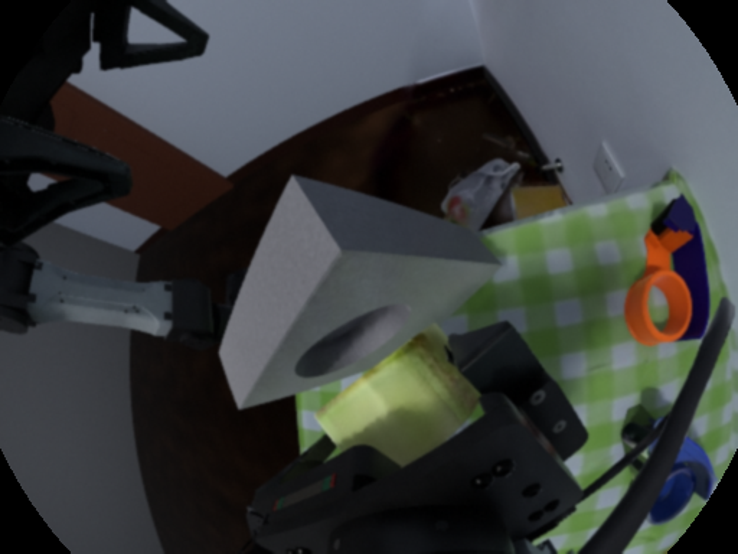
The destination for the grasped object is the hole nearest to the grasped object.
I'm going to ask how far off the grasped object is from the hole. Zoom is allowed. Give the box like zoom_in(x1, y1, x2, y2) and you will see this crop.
zoom_in(180, 210, 500, 530)
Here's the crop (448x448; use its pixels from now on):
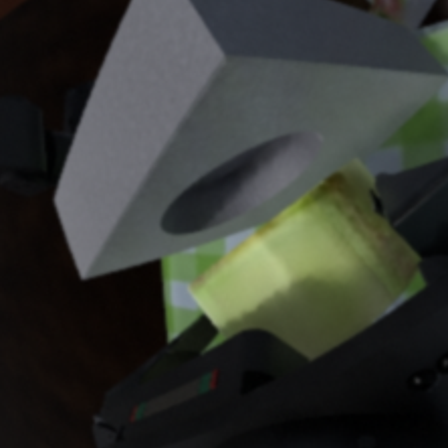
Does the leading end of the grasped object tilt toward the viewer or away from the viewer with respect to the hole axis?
toward
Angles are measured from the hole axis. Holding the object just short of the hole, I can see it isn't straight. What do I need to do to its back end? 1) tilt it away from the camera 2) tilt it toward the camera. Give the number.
2
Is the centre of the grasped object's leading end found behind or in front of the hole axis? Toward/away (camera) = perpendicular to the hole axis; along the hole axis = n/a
in front
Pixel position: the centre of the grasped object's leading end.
[274, 226]
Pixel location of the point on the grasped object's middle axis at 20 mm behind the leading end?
[306, 265]
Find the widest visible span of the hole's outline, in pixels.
184
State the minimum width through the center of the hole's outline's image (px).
54
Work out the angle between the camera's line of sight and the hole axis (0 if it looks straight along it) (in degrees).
74
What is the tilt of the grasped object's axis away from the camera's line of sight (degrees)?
87
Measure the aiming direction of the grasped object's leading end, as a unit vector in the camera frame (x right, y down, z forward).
[-0.61, -0.73, 0.32]
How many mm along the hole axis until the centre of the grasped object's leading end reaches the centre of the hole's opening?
26.1 mm
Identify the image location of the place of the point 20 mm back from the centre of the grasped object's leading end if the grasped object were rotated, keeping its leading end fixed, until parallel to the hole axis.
[301, 269]
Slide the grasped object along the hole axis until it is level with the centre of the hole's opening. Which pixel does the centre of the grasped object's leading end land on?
[242, 172]
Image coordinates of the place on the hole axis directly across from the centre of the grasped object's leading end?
[273, 236]
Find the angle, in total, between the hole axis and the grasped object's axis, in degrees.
9
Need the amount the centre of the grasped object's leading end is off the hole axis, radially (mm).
23.2
